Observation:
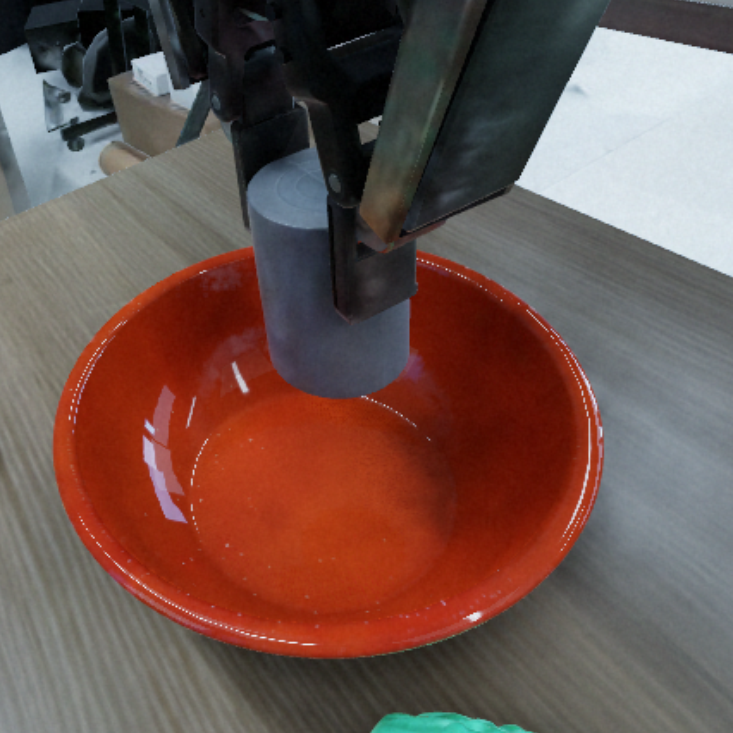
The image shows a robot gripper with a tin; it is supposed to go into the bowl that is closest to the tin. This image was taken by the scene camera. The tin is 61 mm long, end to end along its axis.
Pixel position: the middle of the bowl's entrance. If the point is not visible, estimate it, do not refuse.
(303, 383)
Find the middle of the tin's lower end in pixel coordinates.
(338, 348)
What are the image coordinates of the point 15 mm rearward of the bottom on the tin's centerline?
(335, 312)
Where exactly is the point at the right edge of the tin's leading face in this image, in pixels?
(409, 344)
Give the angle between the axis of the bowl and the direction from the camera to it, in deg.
44°
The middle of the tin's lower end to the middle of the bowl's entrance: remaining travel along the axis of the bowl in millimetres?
4.9 mm
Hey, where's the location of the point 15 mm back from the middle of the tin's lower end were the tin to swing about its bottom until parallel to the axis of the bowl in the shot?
(335, 312)
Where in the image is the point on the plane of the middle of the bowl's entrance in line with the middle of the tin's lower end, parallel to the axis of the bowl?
(339, 360)
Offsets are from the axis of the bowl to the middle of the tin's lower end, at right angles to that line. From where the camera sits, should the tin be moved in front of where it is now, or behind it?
in front
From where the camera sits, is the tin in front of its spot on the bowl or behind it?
behind
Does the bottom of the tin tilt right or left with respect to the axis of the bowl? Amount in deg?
left, 1°
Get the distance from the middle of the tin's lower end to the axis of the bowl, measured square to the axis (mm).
14.9 mm
